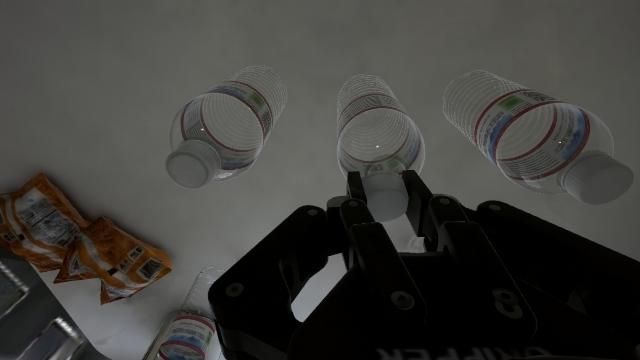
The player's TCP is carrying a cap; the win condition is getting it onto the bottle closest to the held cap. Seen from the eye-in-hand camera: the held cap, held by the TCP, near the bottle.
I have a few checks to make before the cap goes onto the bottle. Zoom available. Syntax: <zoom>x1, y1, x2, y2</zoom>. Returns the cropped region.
<zoom>340, 140, 450, 250</zoom>
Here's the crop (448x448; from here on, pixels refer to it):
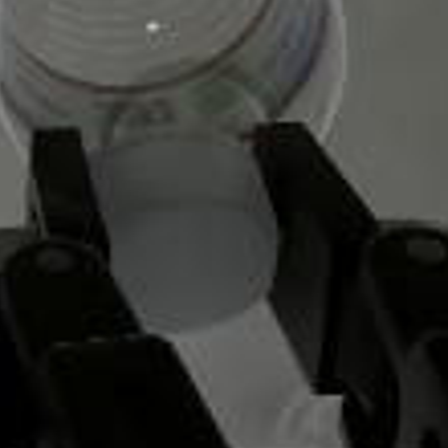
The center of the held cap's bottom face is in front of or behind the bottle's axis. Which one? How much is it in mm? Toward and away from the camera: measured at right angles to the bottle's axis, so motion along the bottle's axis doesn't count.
2.8 mm in front
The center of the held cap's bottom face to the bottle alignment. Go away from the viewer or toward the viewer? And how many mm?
2.8 mm away
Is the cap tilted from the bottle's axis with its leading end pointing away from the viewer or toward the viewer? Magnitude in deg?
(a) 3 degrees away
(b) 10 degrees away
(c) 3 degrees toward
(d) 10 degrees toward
d
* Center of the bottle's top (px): (190, 146)
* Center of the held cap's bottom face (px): (163, 198)
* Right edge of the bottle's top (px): (286, 120)
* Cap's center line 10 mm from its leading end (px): (174, 246)
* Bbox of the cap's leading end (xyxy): [65, 122, 262, 266]
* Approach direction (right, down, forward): [0.05, -0.51, 0.86]
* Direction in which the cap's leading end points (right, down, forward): [0.00, -0.64, 0.77]
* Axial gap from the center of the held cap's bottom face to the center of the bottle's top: 16.3 mm
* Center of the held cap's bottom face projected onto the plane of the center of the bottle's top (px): (148, 142)
